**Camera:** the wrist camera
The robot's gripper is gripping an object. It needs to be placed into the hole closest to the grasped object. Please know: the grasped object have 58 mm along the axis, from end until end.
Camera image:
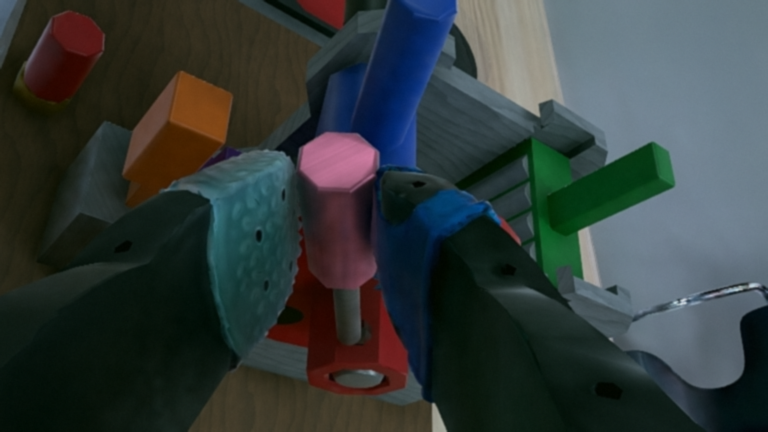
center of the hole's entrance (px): x=357, y=332
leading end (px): x=349, y=338
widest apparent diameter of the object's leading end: 21 px
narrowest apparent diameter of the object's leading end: 19 px
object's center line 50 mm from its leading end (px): x=339, y=192
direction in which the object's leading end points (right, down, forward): [-0.01, 0.59, 0.81]

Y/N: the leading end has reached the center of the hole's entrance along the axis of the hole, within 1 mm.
yes
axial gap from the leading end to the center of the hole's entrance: 0.9 mm
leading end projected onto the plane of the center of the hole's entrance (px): x=349, y=340
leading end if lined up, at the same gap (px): x=357, y=330

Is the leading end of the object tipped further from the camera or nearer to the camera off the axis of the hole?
nearer

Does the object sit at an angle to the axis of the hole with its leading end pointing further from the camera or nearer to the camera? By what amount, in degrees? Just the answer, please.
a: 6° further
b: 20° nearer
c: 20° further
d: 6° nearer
d

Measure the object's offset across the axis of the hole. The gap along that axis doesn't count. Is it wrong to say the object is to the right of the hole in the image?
Yes

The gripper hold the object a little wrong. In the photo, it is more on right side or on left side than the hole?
Left side

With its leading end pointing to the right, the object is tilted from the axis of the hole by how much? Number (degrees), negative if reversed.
1

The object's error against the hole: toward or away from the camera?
Toward
